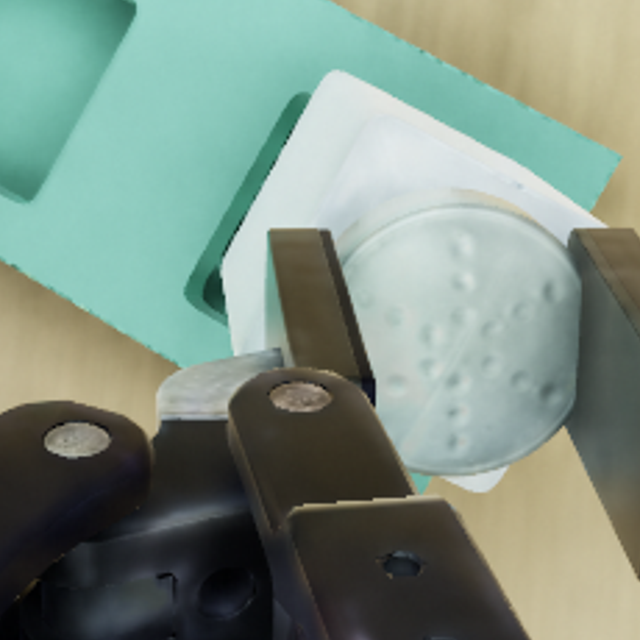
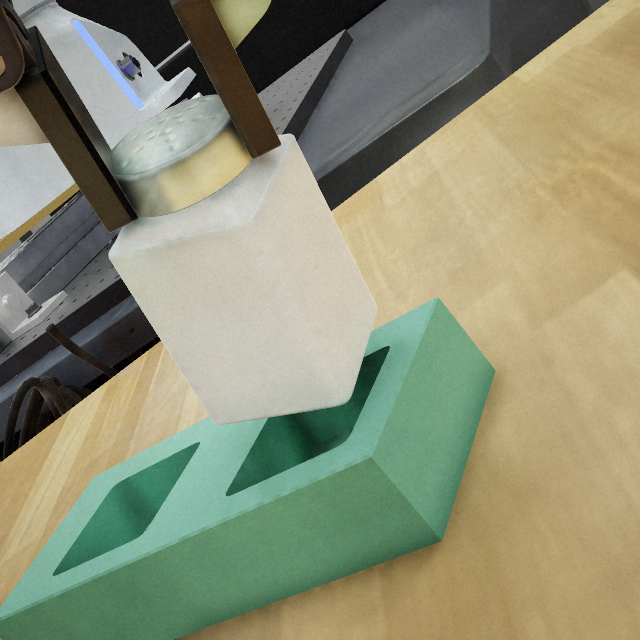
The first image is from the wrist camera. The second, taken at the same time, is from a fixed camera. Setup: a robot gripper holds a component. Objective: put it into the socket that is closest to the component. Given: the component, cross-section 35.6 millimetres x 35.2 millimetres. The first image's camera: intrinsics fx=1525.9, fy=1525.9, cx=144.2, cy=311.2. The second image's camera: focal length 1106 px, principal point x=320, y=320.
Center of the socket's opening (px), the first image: x=343, y=252
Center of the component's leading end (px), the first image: x=376, y=224
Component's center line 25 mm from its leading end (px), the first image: x=401, y=262
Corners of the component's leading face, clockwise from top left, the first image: x=329, y=62, x=541, y=175, x=420, y=378, x=214, y=272
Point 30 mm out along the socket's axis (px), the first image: x=323, y=243
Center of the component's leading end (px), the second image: x=299, y=367
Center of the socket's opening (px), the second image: x=308, y=419
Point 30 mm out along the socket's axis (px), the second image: x=227, y=324
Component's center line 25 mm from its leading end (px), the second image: x=253, y=285
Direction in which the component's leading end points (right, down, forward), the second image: [0.40, 0.76, 0.52]
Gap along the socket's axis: 10.4 mm
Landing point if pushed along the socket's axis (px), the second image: x=326, y=399
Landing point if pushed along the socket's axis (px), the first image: x=380, y=228

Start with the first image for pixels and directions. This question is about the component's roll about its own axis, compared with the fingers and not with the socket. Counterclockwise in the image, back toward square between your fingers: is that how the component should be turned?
Yes

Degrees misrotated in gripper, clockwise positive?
+28°

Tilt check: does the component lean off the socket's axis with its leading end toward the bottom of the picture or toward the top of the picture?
Up

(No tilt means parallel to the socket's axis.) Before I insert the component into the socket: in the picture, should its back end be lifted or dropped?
Lifted

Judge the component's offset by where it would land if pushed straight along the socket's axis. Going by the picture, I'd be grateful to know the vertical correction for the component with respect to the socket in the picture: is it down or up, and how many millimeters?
Down, 3.7 mm

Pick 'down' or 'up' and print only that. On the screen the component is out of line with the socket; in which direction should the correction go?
down

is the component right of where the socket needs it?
yes

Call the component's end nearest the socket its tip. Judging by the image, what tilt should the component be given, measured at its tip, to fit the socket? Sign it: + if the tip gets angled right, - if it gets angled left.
11°

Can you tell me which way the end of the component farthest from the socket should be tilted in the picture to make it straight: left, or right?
Left

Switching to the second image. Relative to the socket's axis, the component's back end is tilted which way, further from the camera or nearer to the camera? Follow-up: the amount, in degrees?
17 degrees nearer

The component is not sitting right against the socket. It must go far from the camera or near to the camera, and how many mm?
Near to the camera, by 2.8 mm.

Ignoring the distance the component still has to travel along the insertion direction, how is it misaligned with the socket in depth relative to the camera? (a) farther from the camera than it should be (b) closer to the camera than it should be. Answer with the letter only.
a
